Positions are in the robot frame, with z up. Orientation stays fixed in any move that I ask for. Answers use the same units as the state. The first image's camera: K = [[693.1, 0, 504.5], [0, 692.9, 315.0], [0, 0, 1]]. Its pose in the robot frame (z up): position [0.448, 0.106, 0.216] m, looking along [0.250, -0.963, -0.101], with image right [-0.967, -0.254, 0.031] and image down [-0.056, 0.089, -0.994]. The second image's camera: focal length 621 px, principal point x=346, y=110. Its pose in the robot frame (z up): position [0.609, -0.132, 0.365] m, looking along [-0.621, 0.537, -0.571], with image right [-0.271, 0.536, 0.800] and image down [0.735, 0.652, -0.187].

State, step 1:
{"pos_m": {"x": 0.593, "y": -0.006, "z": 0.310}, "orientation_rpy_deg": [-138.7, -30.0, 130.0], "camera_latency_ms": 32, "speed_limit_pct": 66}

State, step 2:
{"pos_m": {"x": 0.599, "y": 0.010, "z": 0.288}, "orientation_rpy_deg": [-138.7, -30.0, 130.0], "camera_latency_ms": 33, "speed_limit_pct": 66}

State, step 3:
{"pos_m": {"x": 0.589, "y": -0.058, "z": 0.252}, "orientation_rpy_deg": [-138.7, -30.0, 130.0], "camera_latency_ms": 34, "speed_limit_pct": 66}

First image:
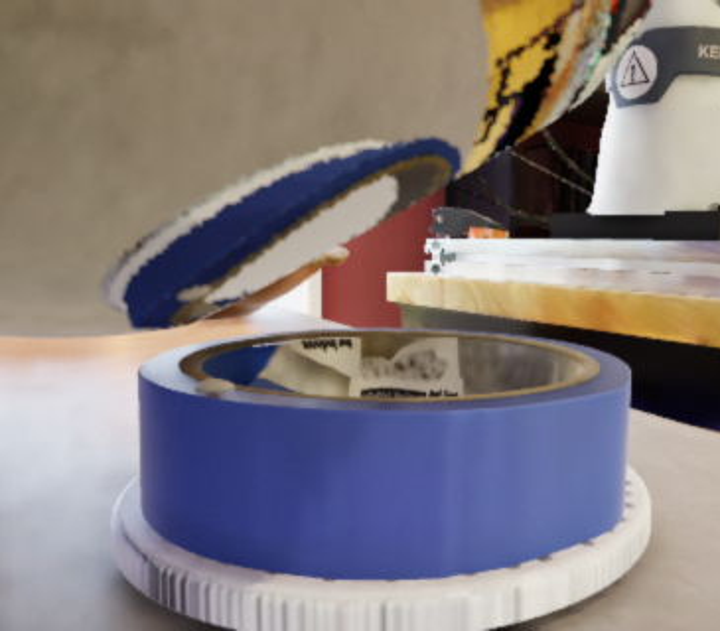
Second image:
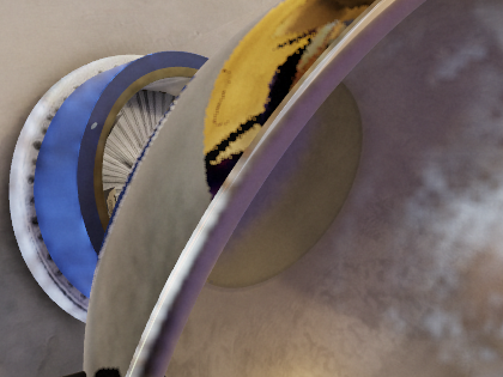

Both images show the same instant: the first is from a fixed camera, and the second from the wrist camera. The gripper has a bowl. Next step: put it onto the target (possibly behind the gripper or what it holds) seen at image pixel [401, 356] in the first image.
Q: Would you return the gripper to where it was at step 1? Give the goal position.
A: {"x": 0.593, "y": -0.006, "z": 0.310}

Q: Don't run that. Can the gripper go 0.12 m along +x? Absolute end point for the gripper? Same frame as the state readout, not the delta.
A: {"x": 0.709, "y": -0.058, "z": 0.252}
